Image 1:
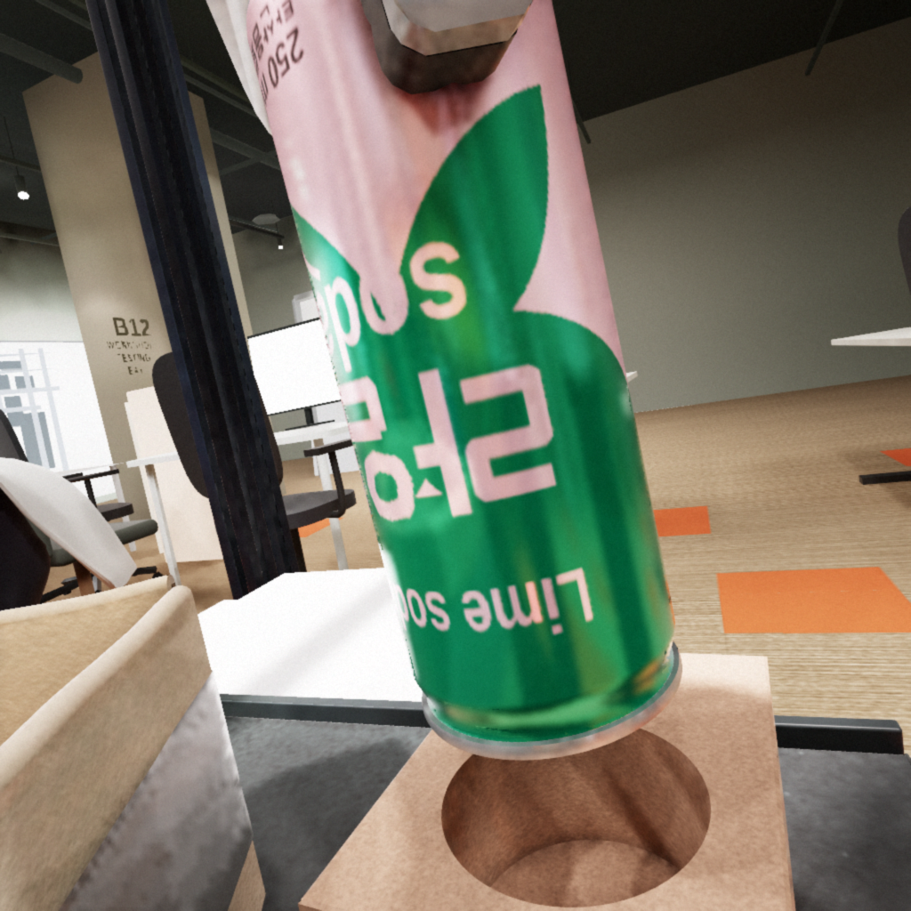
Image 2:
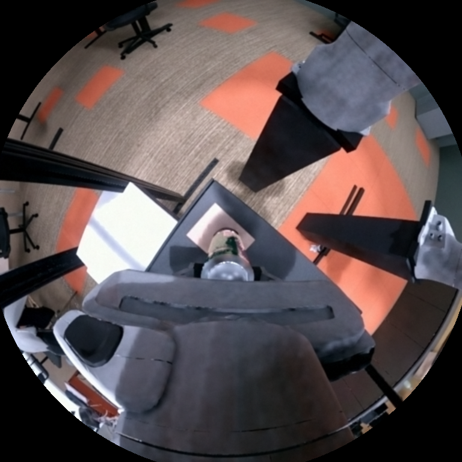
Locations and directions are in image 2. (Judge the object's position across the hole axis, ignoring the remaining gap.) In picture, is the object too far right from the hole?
No

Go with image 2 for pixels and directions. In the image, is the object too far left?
Yes

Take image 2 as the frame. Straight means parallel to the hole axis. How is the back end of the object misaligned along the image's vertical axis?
Tilted down

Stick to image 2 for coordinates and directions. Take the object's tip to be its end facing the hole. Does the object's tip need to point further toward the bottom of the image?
Yes

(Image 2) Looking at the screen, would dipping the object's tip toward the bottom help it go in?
Yes
